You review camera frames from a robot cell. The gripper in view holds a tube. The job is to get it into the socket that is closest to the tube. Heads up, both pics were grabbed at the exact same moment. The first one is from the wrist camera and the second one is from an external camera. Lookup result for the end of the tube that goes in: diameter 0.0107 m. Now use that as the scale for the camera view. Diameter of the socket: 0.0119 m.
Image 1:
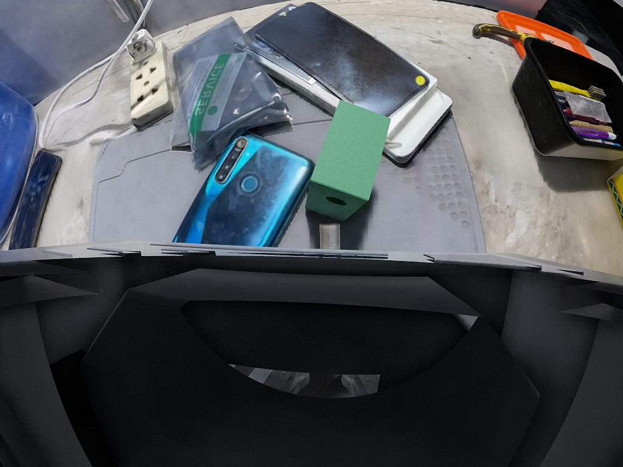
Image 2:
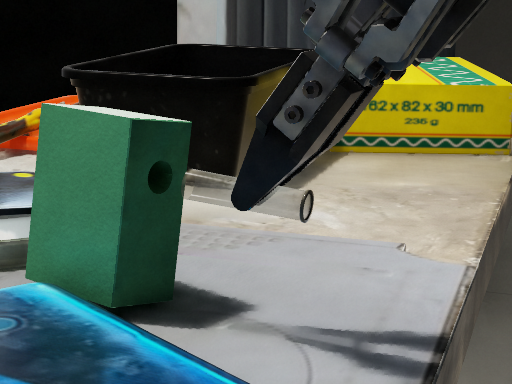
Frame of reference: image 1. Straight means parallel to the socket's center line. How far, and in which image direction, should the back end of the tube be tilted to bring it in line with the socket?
19.6° to the left
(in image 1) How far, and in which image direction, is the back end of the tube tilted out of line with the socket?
19.6° to the right
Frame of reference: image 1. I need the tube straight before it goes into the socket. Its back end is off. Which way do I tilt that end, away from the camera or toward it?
Toward the camera.
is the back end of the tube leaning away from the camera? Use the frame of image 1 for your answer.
yes
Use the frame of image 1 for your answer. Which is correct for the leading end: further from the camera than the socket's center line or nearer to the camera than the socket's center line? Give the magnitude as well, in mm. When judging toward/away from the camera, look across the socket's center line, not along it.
Further, 0.3 mm
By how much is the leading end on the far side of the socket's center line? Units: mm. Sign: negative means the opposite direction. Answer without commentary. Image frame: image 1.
0.3
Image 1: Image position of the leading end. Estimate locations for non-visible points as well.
(329, 224)
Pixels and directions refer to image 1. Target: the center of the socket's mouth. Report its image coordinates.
(336, 201)
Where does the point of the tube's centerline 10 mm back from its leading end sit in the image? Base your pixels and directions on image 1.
(330, 242)
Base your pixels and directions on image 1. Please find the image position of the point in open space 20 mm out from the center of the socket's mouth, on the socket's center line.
(325, 235)
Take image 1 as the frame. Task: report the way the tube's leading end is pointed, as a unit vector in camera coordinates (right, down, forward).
[-0.02, -1.00, 0.08]
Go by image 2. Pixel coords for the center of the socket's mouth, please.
(160, 177)
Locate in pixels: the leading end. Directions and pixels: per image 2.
(188, 183)
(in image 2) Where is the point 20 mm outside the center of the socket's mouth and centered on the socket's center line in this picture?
(200, 186)
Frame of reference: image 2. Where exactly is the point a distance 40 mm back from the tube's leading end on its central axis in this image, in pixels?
(296, 204)
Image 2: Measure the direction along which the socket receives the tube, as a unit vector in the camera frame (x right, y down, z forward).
[-0.75, -0.16, 0.64]
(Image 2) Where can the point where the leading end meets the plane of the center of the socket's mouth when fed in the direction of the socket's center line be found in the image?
(161, 178)
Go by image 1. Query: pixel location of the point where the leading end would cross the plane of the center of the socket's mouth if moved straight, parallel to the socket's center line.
(337, 201)
